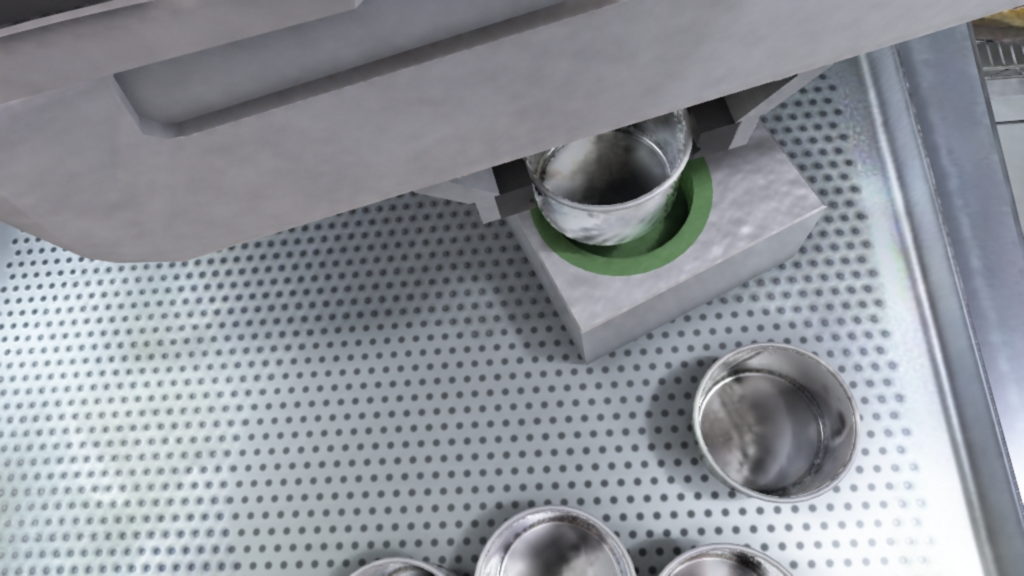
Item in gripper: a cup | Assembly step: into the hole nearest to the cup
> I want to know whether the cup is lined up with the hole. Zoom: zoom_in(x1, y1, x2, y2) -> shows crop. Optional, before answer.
zoom_in(470, 30, 750, 310)
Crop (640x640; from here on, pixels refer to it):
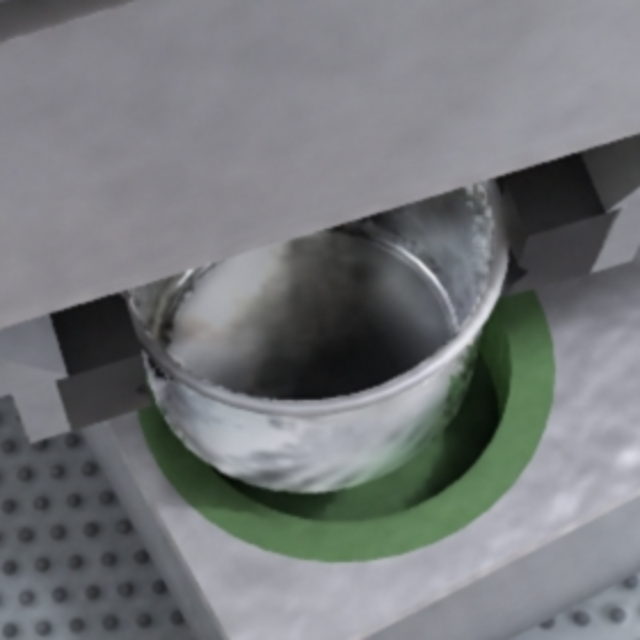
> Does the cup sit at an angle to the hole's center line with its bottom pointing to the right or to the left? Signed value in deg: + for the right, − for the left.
1
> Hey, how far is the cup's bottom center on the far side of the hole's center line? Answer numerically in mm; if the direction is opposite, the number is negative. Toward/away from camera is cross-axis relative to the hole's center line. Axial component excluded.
-1
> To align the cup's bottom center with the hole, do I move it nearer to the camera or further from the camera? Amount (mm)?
further, 1 mm
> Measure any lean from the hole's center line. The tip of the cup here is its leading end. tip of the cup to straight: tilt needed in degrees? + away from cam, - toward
+4°
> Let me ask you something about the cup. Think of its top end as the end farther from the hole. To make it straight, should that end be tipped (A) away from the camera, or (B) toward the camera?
B
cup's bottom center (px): (309, 354)
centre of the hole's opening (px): (340, 367)
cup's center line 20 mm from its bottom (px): (305, 258)
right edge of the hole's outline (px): (511, 363)
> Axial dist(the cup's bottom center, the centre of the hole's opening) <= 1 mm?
no
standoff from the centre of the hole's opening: 6 mm
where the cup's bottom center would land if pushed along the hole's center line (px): (309, 375)
